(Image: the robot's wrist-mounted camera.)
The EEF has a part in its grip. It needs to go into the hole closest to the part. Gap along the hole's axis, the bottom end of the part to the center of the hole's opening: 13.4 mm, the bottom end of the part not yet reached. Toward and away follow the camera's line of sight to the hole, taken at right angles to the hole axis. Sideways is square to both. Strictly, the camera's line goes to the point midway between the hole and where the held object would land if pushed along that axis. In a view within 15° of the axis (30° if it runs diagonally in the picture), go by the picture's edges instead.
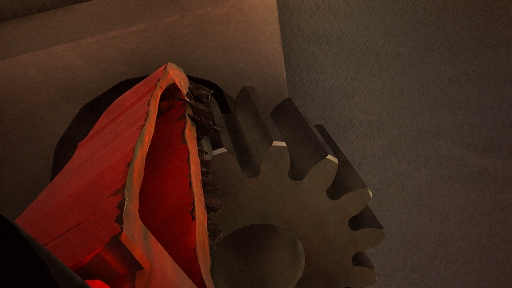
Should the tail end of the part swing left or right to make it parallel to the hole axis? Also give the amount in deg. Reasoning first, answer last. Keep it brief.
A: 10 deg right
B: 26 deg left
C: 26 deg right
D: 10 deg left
Leading end at [232, 188]
20 mm back along its center line: [250, 246]
If it were straight, that would be at [275, 244]
The difference has a component of 21.7 px left
At about 6.06 px/mm, that's 21.7 / 6.06 = 3.6 mm
Its tail end leans asin(3.6 / 20) = 10° that way, so its leading end points right
=> A

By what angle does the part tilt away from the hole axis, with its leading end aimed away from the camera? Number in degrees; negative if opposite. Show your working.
Leading end at [232, 188]
20 mm back along its center line: [250, 246]
If it were straight, that would be at [275, 244]
The difference has a component of 10.5 px towards the camera
At about 4.53 px/mm, that's 10.5 / 4.53 = 2.3 mm
Its tail end leans asin(2.3 / 20) = 7° that way, so its leading end points away from the camera
=> 7

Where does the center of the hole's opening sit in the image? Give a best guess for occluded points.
[160, 173]

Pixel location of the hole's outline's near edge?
[103, 90]

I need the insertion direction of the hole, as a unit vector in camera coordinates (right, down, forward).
[-0.39, -0.41, 0.83]

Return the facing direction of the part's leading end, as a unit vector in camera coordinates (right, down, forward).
[-0.18, -0.41, 0.89]

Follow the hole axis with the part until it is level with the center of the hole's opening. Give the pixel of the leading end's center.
[210, 158]
